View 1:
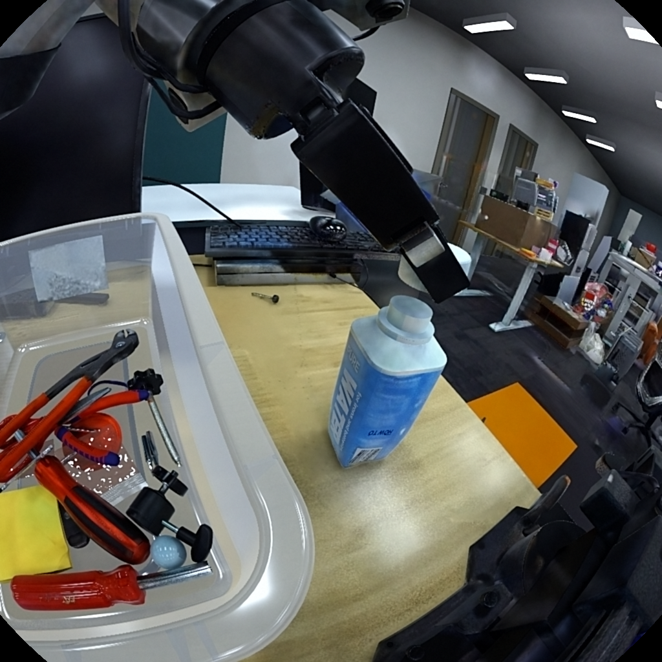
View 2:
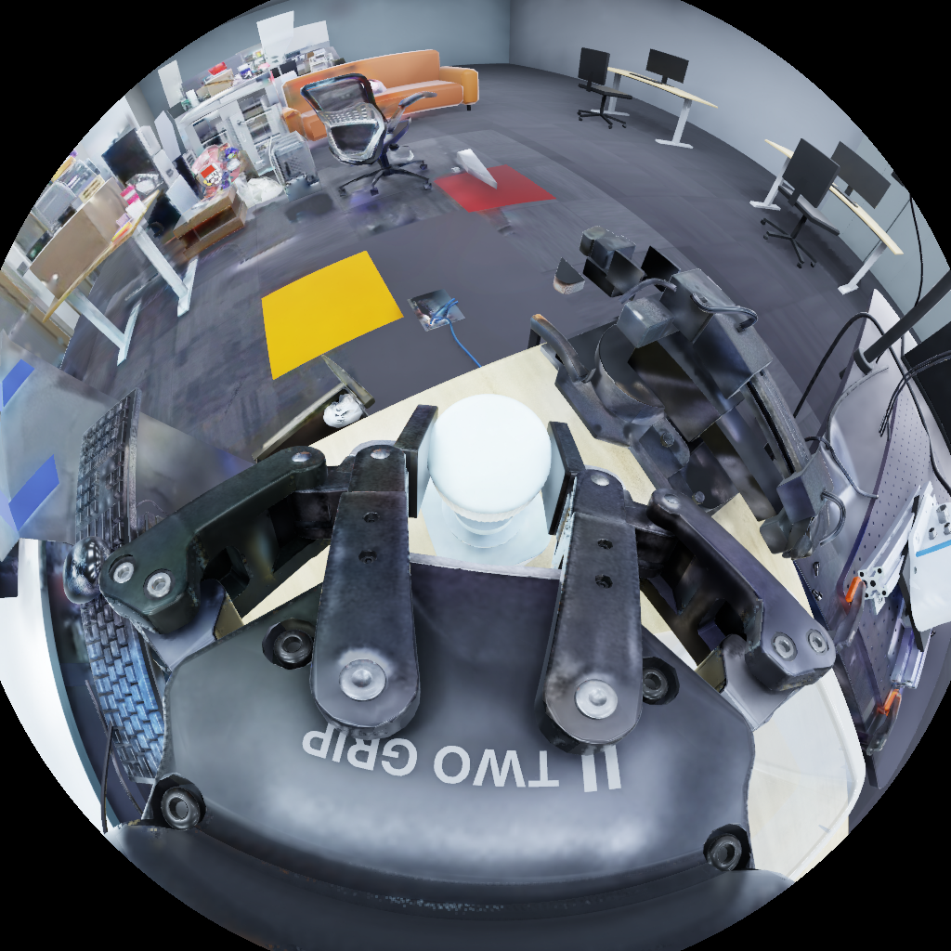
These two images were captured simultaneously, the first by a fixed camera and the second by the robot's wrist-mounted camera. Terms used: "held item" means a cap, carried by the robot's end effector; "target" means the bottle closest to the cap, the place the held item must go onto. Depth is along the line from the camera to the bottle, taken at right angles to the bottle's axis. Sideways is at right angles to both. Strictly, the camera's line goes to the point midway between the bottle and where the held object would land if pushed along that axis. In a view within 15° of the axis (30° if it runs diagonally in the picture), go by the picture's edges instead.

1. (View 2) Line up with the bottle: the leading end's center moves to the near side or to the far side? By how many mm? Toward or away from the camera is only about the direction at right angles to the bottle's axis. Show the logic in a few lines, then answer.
View 2: leading end at (487, 466), bottle at (485, 497)
View 1: leading end at (430, 279), bottle at (411, 306)
Let g be the gap along the axis, d the offset away from view 2's camera, and s the offset to the right in view 2
s ≈ 0.5 mm
In view 2 it looks 11.0 mm out along the axis: 0.27 g + 0.96 d - 0.01 s = 11.0
In view 1 it looks 19.0 mm out along the axis: 0.91 g + 0.12 d - 0.4 s = 19.0
Solving: g = 20.3 mm, d = 5.7 mm
So: near side, 5.7 mm
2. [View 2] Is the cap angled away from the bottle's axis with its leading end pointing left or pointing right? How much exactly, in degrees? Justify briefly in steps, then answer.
Leading end at (487, 466)
20 mm back along its center line: (489, 450)
If it were straight, that would be at (488, 444)
The difference has a component of 1.1 px right
At about 3.21 px/mm, that's 1.1 / 3.21 = 0.3 mm
Its top leans asin(0.3 / 20) = 1° that way, so its leading end points left
So: left, 1 deg
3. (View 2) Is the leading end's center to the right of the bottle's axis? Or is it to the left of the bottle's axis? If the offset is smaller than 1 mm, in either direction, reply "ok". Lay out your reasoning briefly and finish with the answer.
Leading end at (487, 466), bottle at (485, 497)
Gap along the axis ≈ 20.3 mm
Pushed straight on, it lands at (486, 483)
Its miss has a component of 1.2 px right
Scale that way ≈ 2.4 px/mm
Offset = 1.2 / 2.4 = 0.5 mm
So: ok
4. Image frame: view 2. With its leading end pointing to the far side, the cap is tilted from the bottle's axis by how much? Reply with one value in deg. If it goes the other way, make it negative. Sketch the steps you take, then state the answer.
If it were straight, the cap would be seen about 20° from end-on
It's seen about 15° from end-on
Its top leans 20 - 15 = 5° to the near side, so its leading end points to the far side
So: +5
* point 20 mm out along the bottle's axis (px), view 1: (421, 277)
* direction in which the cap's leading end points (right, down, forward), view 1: [-0.08, 0.82, 0.57]
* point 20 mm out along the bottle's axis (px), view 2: (485, 482)
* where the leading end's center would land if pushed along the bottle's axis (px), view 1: (420, 308)
